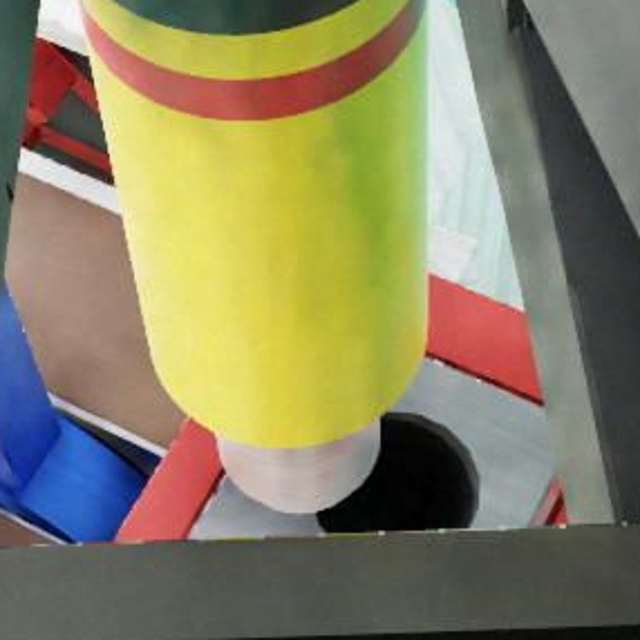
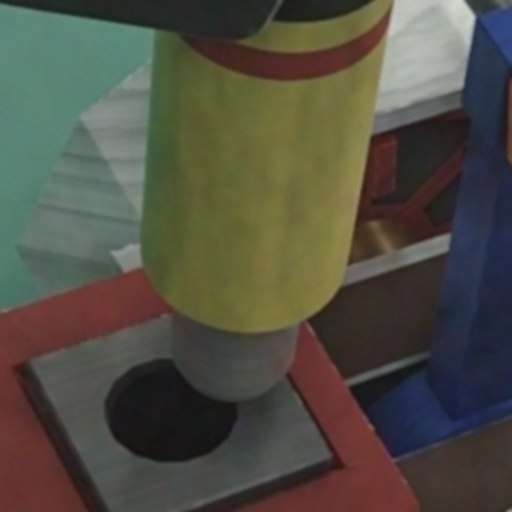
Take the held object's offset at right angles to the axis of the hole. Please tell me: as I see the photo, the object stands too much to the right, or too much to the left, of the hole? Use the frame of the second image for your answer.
Too much to the right

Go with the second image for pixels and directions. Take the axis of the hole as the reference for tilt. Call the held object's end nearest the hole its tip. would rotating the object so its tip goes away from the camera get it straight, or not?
no

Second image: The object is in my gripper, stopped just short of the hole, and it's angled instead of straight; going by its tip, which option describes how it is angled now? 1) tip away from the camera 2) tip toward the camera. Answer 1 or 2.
1

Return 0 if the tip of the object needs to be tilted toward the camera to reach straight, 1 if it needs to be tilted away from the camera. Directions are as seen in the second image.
0

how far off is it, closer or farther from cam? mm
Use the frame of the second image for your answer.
farther, 5.4 mm

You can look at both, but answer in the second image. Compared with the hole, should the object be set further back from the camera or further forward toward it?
Further forward

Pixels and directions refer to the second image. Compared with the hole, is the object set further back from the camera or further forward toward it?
Further back

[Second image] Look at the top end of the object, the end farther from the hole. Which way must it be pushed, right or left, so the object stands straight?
Left

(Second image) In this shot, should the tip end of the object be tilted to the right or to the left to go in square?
It should be tilted to the right.
